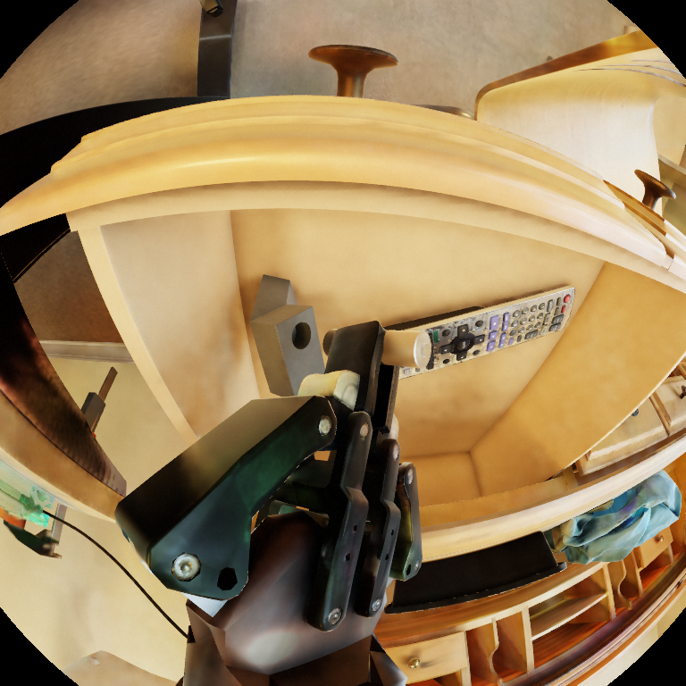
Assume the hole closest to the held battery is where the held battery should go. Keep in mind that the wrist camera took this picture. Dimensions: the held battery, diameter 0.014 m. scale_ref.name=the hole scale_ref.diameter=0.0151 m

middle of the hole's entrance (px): (301, 335)
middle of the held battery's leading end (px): (333, 343)
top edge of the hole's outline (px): (304, 321)
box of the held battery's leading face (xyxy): [322, 328, 343, 358]
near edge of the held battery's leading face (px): (322, 342)
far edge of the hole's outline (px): (311, 337)
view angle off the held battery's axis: 45 degrees
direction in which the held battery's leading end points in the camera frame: [-0.73, -0.05, 0.68]
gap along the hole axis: 27.1 mm
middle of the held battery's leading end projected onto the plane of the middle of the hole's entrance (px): (293, 337)

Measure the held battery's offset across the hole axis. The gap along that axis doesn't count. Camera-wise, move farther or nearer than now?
Farther

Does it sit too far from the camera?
No.

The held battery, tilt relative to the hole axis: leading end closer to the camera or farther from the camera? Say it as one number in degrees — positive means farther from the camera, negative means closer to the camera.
8

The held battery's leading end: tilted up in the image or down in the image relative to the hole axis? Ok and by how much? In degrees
down, 4 degrees

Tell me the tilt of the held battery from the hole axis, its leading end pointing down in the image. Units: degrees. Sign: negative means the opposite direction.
4
